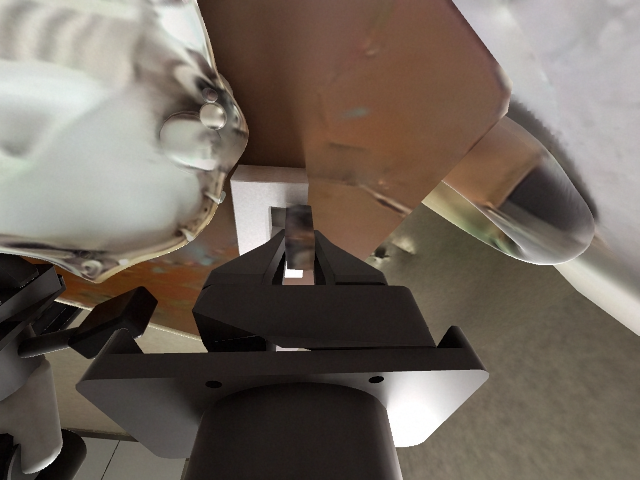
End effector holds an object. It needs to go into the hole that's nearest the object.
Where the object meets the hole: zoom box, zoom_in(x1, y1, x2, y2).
zoom_in(260, 170, 360, 270)
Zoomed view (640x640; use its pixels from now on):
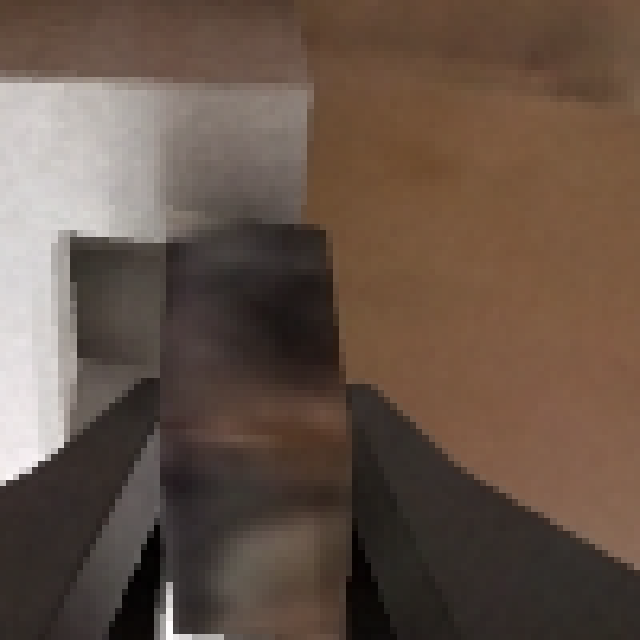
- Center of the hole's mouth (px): [151, 360]
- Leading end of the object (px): [246, 327]
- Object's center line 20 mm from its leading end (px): [253, 416]
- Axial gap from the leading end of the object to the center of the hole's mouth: 1.1 mm
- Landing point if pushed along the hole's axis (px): [246, 322]
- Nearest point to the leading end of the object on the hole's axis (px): [151, 365]

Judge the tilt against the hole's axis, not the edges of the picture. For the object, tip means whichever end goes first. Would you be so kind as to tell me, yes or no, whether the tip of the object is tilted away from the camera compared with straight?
Yes

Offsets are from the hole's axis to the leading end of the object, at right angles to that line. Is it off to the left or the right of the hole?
right

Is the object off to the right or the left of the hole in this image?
The right

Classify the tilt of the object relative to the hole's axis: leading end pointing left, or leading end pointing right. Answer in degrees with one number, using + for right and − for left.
-0.2

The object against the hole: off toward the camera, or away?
toward the camera
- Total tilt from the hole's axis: 1.9°
